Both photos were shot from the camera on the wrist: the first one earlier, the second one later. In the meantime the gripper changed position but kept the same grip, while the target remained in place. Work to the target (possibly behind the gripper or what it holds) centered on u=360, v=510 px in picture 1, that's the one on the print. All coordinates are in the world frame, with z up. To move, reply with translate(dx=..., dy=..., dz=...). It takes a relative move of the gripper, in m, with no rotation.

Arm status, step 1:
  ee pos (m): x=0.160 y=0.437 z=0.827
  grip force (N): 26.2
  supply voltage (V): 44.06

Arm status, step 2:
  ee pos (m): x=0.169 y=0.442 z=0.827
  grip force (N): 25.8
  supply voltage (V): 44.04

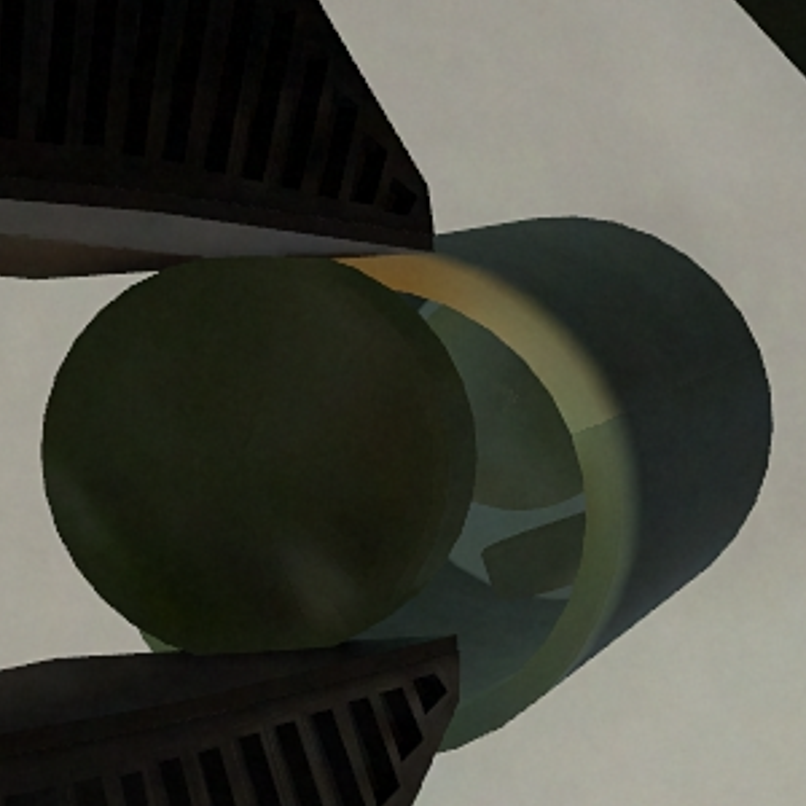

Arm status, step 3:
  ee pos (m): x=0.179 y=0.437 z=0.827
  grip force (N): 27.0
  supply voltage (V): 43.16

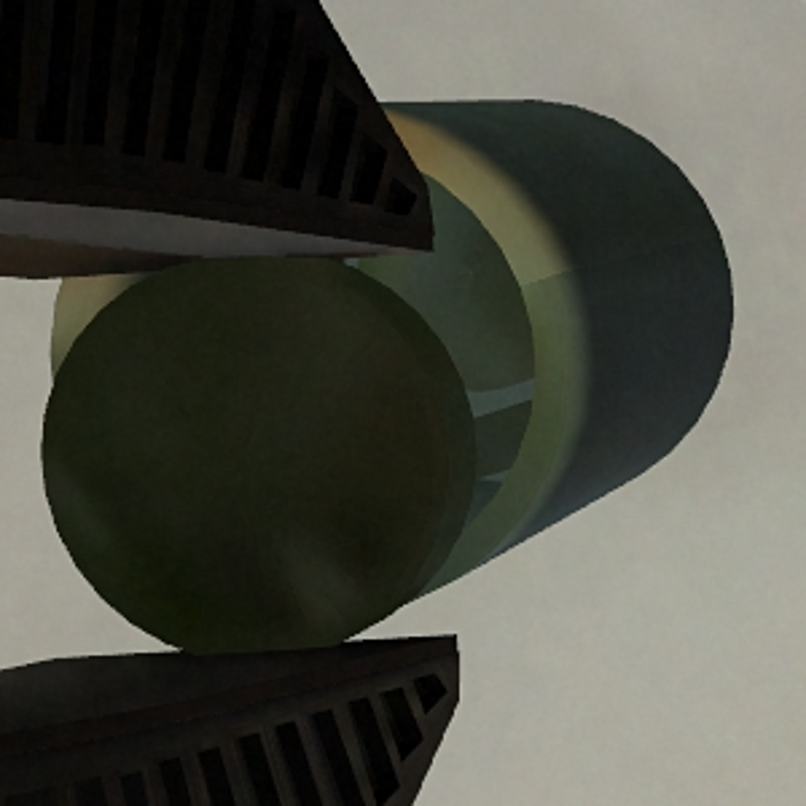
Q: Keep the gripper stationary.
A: translate(dx=0.000, dy=0.000, dz=0.000)
